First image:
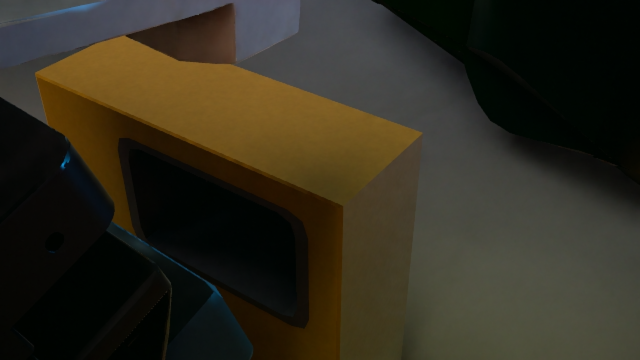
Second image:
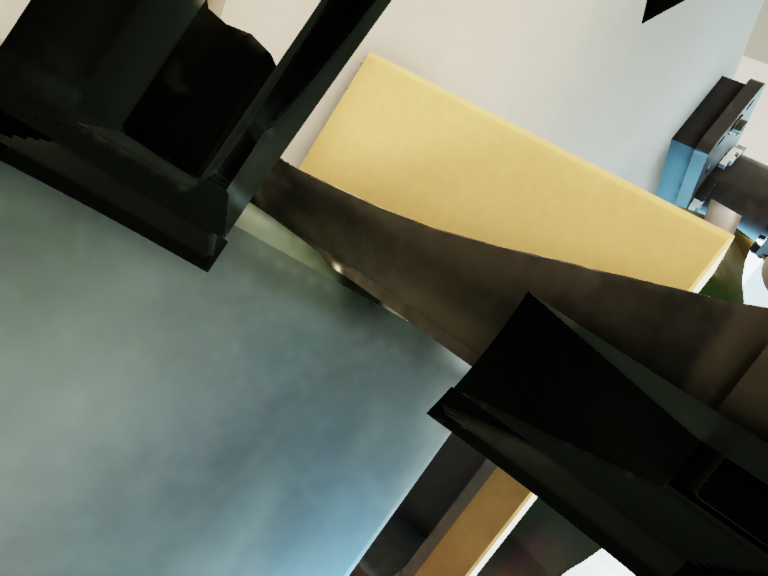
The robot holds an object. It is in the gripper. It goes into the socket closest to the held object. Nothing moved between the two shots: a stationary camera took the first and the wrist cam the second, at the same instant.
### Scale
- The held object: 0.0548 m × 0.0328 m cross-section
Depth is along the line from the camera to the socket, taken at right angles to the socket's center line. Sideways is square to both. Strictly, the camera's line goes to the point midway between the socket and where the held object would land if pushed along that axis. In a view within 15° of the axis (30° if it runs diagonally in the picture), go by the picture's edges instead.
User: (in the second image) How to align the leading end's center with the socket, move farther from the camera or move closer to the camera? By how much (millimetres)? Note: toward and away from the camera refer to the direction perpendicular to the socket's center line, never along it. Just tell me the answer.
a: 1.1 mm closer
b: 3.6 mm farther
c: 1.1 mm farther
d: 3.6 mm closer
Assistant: a
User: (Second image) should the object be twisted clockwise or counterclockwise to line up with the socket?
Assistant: clockwise
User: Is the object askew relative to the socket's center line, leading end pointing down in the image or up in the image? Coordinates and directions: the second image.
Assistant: down
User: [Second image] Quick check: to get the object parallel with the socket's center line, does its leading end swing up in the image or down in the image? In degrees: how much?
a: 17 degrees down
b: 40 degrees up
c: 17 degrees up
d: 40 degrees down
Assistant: c
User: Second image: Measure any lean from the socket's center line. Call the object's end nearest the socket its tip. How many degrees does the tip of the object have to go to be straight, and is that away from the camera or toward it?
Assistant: 8°, away from the camera
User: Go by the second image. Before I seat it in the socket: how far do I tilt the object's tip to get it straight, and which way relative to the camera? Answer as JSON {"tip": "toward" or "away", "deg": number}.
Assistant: {"tip": "away", "deg": 8}
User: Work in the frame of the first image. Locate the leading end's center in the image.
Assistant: [167, 270]
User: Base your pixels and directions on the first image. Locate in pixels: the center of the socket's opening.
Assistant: [210, 231]
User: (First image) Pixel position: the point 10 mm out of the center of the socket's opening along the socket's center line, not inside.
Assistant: [183, 252]
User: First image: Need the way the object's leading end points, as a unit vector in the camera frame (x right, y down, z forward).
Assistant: [0.60, -0.69, 0.40]
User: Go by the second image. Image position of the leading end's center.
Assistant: [354, 445]
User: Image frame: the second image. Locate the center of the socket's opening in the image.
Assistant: [401, 425]
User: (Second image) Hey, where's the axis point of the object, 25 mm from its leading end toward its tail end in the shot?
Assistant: [239, 417]
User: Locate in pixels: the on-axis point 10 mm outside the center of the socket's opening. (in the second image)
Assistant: [378, 430]
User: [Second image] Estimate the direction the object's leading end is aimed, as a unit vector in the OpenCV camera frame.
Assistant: [0.62, 0.37, 0.69]
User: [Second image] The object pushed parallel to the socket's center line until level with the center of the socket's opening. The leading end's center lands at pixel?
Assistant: [398, 434]
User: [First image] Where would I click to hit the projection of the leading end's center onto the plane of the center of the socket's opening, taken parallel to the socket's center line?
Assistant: [215, 232]
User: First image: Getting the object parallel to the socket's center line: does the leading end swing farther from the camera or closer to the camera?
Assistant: farther
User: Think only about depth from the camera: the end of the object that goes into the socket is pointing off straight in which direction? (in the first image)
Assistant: Toward the camera
